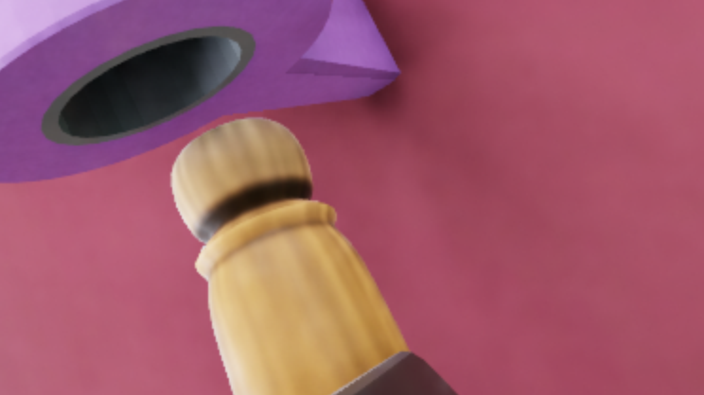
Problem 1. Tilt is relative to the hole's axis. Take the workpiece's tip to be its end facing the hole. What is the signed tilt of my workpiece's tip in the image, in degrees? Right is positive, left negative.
4°
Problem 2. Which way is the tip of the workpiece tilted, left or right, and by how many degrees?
Right, 4 degrees
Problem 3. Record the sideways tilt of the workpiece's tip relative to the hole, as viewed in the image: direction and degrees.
Right, 4°
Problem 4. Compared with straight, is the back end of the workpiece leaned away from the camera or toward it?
Toward the camera
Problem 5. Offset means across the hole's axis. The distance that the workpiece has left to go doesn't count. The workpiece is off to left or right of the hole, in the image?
Right
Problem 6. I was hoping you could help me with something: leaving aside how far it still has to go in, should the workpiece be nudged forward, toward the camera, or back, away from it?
forward
